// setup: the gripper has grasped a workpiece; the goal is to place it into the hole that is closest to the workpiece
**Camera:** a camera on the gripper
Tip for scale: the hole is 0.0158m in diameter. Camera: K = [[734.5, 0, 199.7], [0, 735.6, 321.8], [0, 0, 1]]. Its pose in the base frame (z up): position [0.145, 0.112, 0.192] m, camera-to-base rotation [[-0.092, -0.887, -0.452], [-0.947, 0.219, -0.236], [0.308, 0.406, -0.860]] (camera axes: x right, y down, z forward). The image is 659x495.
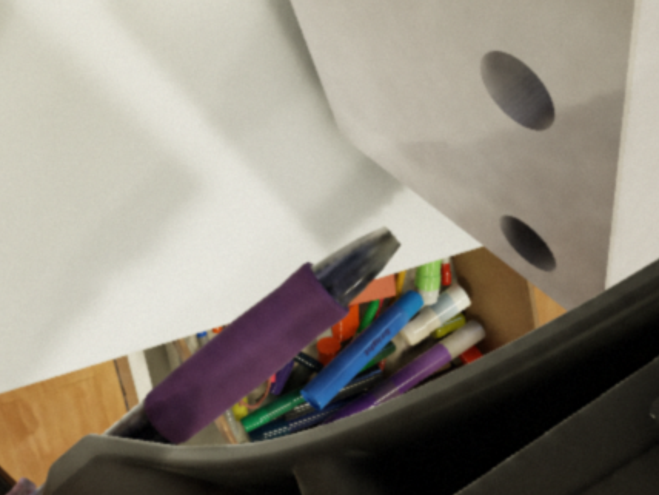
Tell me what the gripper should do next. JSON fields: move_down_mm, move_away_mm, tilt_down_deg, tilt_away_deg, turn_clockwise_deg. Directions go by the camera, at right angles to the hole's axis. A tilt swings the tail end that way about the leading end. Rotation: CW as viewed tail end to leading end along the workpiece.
{"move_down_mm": -5.0, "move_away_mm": -3.1, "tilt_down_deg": 1, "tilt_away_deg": -17, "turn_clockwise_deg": 0}
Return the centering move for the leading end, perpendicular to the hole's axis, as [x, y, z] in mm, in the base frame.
[5.0, 3.0, -0.2]
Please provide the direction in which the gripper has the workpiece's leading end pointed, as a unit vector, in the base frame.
[0.62, -0.74, 0.25]
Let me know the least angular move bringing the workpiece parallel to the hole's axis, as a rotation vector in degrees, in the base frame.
[12, 7, -9]
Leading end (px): (393, 234)
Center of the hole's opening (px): (516, 91)
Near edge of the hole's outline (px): (535, 74)
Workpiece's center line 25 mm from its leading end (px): (280, 326)
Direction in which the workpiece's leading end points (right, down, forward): [0.72, -0.61, -0.32]
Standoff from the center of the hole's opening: 29.0 mm
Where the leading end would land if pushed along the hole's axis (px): (529, 120)
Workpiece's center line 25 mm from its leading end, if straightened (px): (278, 331)
